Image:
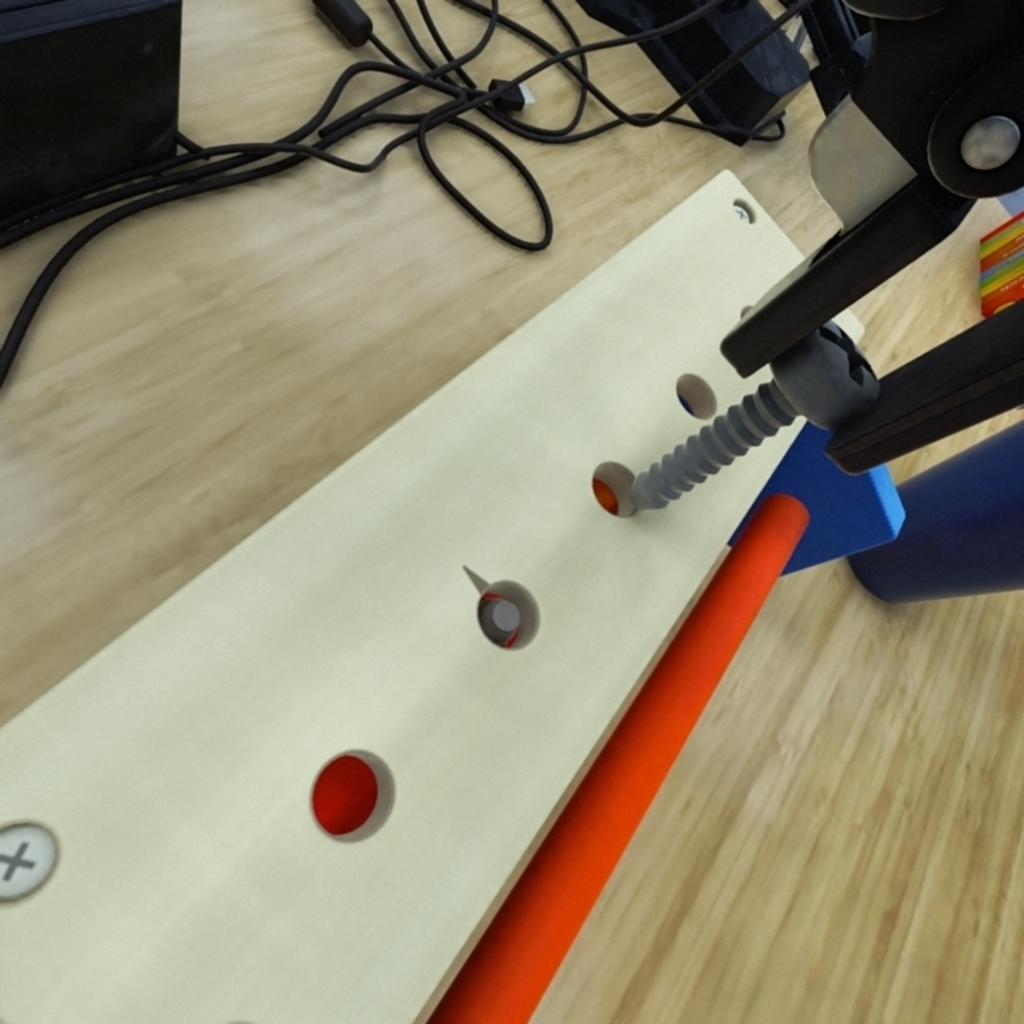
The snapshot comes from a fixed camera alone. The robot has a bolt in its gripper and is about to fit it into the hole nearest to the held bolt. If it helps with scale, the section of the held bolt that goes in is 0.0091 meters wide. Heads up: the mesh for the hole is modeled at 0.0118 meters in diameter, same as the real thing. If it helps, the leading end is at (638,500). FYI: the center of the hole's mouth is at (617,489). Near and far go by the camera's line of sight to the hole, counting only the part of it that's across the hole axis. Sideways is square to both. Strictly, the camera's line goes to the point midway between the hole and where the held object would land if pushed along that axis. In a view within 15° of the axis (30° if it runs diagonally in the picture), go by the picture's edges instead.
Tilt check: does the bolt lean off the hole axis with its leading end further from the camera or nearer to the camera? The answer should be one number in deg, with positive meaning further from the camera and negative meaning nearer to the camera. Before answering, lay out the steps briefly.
If it were straight, the bolt would be seen about 43° from end-on
It's seen about 56° from end-on
Its back end leans 56 - 43 = 13° further from the camera, so its leading end points nearer to the camera
Answer: -13
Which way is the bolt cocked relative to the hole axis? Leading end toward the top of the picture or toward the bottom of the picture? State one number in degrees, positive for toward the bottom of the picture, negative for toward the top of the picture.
4
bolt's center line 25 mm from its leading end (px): (729,436)
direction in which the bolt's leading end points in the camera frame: [-0.56, 0.47, 0.68]
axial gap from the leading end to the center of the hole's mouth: 2.7 mm
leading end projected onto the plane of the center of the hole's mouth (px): (630,504)
